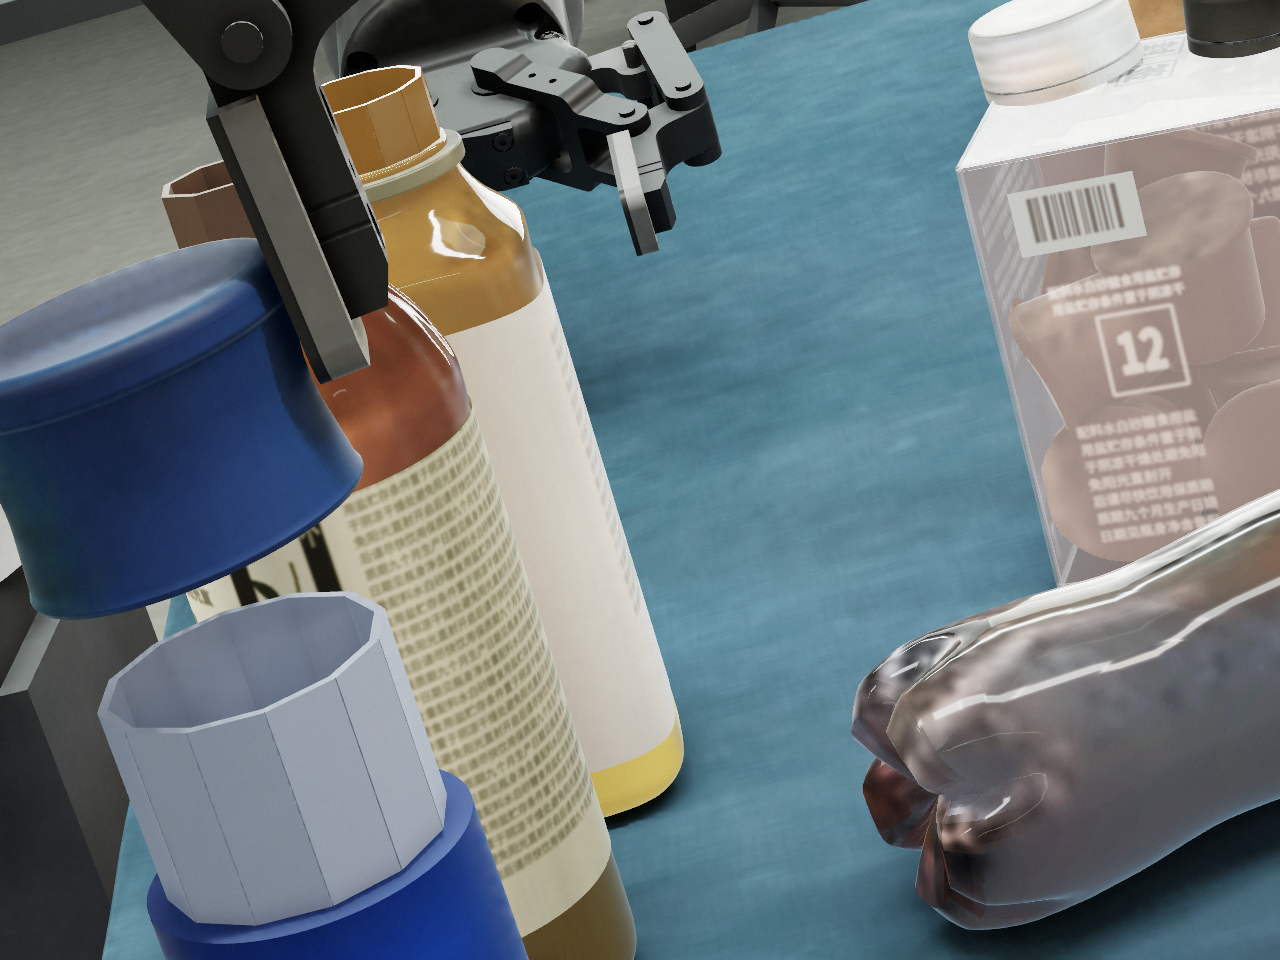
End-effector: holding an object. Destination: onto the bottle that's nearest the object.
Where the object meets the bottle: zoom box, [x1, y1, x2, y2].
[0, 90, 690, 780]
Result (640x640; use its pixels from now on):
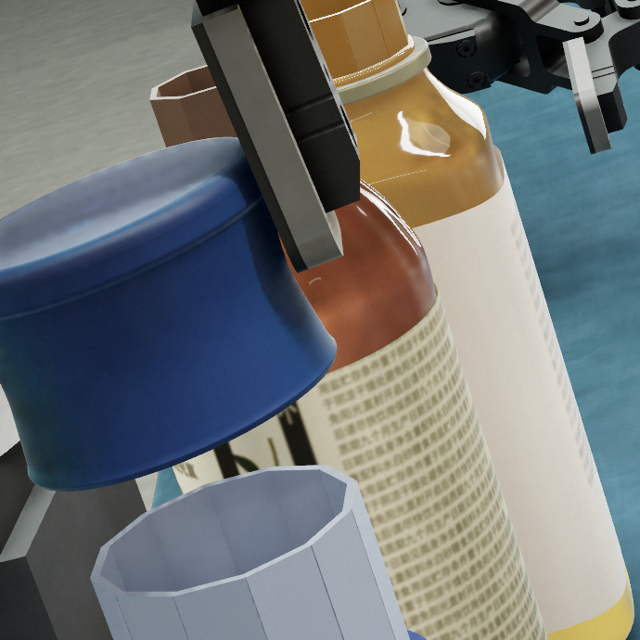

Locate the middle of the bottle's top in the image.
(224, 528)

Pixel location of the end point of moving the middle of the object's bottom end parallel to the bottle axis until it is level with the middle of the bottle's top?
(223, 520)

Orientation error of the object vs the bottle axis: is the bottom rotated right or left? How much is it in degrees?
4° right

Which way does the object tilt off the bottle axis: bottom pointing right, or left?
Right

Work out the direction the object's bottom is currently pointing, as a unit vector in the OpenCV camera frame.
[0.35, 0.89, 0.30]

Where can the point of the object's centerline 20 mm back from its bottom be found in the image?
(128, 285)

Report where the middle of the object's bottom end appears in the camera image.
(184, 411)

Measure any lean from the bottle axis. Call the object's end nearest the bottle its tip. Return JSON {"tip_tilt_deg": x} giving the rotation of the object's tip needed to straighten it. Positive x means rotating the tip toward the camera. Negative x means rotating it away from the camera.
{"tip_tilt_deg": -3}

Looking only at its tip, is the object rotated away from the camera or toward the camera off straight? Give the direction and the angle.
Toward the camera, 3°

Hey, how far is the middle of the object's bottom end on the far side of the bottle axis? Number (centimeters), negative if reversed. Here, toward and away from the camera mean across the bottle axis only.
0.3

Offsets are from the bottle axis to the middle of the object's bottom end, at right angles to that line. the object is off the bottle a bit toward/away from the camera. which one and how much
away, 3 mm
